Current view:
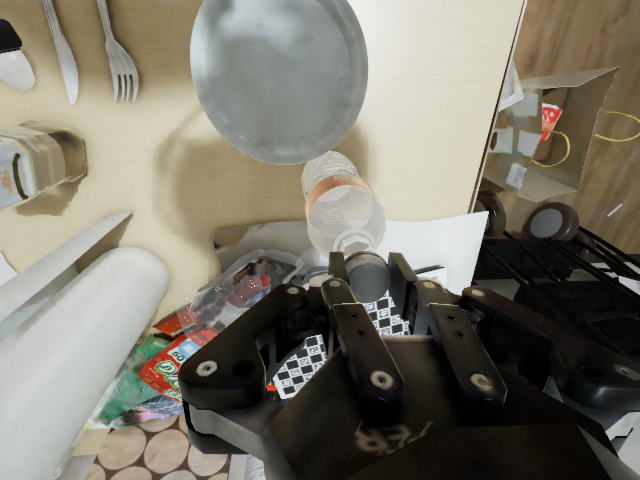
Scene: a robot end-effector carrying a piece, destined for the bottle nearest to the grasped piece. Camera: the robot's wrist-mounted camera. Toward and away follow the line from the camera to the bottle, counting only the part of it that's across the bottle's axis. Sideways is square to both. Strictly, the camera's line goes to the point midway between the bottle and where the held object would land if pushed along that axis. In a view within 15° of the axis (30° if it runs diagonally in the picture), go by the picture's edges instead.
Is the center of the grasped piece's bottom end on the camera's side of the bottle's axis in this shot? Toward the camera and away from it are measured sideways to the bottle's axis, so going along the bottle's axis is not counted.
Yes
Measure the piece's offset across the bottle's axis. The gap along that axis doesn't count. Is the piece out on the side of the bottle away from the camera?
No
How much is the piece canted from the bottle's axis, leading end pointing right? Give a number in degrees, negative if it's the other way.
0
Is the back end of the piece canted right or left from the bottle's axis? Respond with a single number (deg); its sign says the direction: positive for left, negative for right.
0
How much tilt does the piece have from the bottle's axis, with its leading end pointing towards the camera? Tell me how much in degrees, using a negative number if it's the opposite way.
-9
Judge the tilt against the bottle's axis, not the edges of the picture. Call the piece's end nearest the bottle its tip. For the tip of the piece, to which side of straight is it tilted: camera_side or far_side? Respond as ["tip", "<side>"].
["tip", "far_side"]
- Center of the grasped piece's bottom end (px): (363, 274)
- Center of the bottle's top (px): (357, 254)
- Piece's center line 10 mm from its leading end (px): (366, 282)
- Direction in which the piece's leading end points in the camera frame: [-0.02, -0.32, 0.95]
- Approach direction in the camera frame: [-0.08, -0.46, 0.88]
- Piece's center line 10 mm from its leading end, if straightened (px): (367, 284)
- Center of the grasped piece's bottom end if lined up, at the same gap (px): (366, 280)
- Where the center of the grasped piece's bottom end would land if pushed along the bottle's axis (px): (354, 249)
